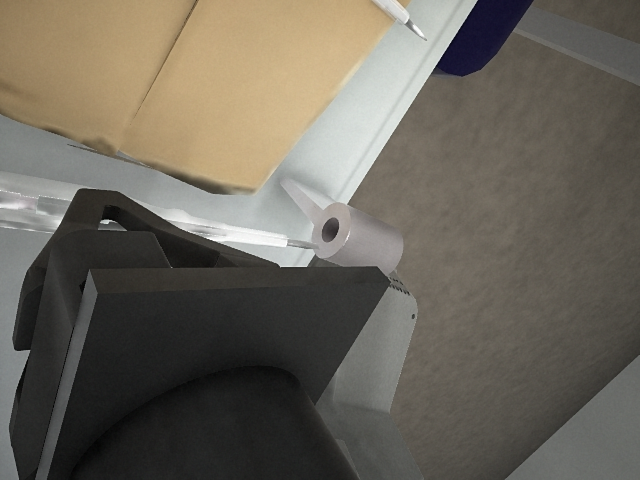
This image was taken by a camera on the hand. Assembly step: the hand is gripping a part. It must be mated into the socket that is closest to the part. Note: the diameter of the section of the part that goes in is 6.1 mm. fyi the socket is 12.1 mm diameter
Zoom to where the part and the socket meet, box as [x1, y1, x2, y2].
[240, 190, 360, 310]
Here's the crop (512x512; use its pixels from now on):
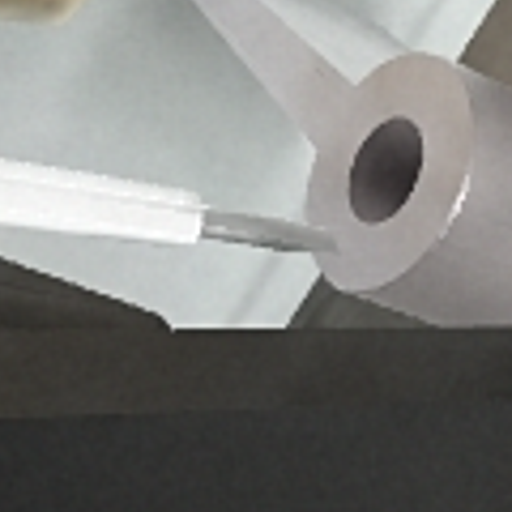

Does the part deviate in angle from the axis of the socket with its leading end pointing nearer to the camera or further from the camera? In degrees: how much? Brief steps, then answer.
If it were straight, the part would be seen about 54° from end-on
It's seen about 60° from end-on
Its back end leans 60 - 54 = 6° further from the camera, so its leading end points nearer to the camera
Answer: 6° nearer

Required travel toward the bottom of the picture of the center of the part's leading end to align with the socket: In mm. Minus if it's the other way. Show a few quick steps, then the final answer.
Leading end at (332, 241), socket at (385, 170)
Gap along the axis ≈ 4.5 mm
Pushed straight in, it lands at (364, 254)
Its miss has a component of 85.6 px toward the bottom of the picture
Scale that way ≈ 9.38 px/mm
Offset = 85.6 / 9.38 = 9.1 mm
Answer: -9.1

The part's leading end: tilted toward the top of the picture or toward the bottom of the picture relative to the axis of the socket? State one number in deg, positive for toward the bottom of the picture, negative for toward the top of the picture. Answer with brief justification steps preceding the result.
Leading end at (332, 241)
30 mm back along its center line: (68, 202)
If it were straight, that would be at (96, 151)
The difference has a component of 58.6 px toward the bottom of the picture
At about 10.27 px/mm, that's 58.6 / 10.27 = 5.7 mm
Its back end leans asin(5.7 / 30) = 11° that way, so its leading end points toward the top of the picture
Answer: -11
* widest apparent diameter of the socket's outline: 113 px
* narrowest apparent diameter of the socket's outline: 67 px
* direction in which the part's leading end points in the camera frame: [0.86, 0.13, 0.49]
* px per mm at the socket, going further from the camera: 5.5
